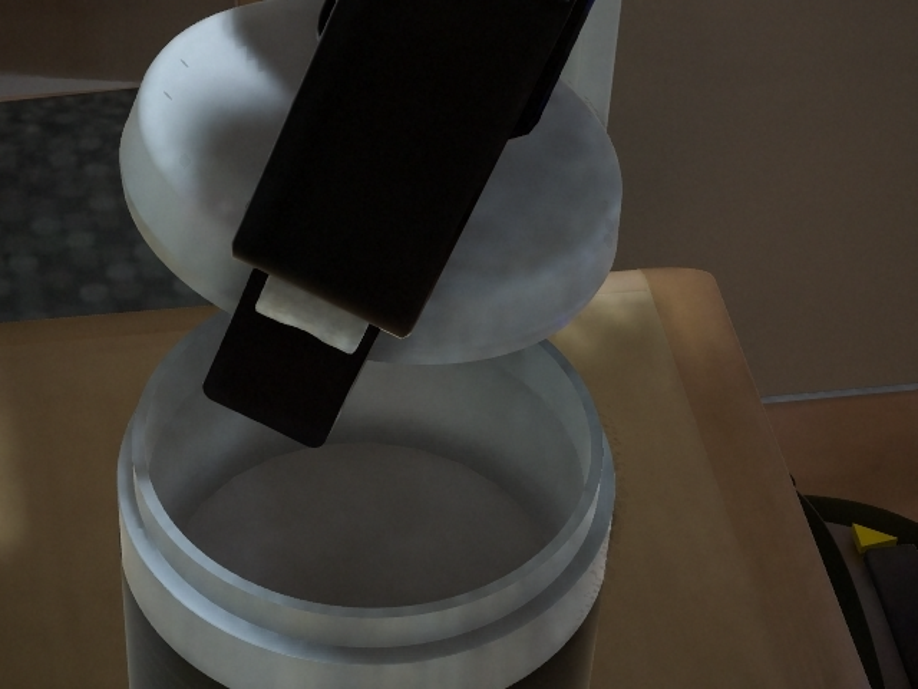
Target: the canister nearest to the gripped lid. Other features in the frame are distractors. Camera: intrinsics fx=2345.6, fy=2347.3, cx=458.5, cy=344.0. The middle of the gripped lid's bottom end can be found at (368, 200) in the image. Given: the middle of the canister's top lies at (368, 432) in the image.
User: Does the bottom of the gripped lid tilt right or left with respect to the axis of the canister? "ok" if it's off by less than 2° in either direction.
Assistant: left
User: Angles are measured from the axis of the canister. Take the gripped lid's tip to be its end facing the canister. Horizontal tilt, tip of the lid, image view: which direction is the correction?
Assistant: Right
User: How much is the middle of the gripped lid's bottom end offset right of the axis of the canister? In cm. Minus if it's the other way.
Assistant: -0.10
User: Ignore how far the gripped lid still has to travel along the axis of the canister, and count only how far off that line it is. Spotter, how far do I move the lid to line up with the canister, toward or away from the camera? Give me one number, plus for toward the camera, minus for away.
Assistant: +34.3 mm
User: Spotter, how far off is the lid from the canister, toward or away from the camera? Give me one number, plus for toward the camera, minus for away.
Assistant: -34.3 mm
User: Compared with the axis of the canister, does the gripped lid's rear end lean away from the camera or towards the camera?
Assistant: away
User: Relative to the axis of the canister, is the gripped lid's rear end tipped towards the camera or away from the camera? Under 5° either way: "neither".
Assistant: neither
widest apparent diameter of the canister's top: 470 px
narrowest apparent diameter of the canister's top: 338 px
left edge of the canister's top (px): (128, 426)
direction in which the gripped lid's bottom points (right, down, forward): [-0.21, 0.76, 0.62]
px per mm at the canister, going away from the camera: 4.3
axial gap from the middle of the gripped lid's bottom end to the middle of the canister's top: 2.12 cm
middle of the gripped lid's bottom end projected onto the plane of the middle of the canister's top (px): (366, 293)
